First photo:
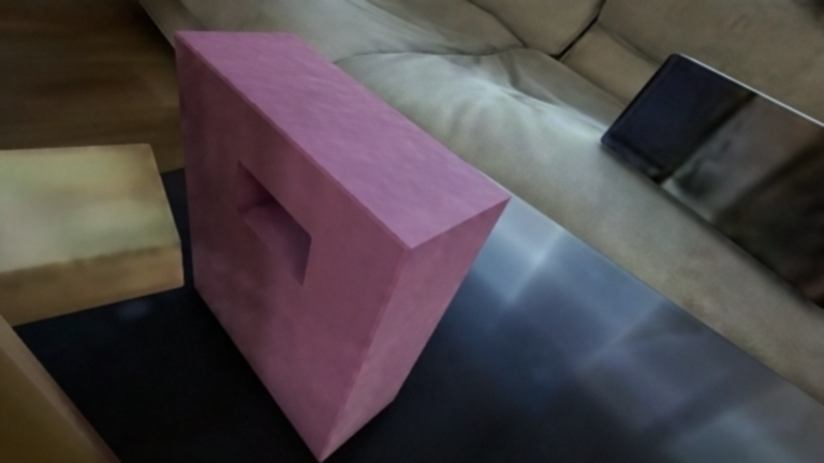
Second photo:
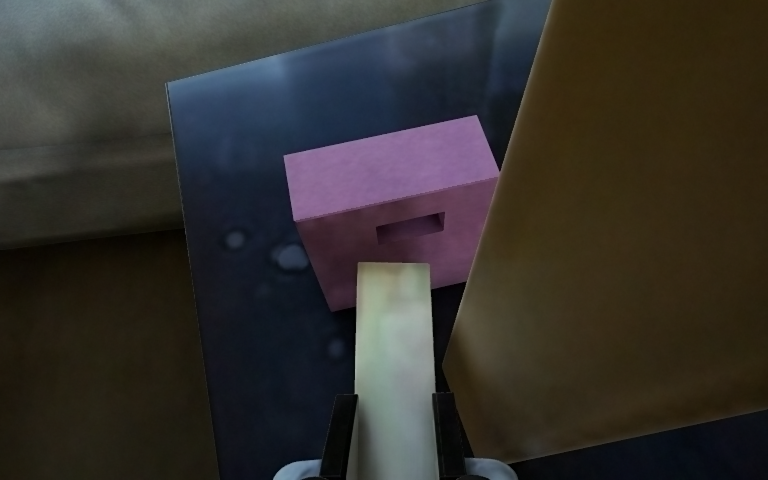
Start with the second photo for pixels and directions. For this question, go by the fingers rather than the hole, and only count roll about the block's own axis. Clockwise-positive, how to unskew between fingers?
-6°

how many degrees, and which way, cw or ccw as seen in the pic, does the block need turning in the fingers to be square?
6° ccw

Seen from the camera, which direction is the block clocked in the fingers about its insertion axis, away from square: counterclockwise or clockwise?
clockwise

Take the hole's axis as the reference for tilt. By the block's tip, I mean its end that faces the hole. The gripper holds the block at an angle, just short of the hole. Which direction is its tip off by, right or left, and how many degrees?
Right, 12 degrees

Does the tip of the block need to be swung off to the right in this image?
No.

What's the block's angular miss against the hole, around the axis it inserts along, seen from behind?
6 degrees clockwise

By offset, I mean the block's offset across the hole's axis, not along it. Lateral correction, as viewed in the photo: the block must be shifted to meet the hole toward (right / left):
Right
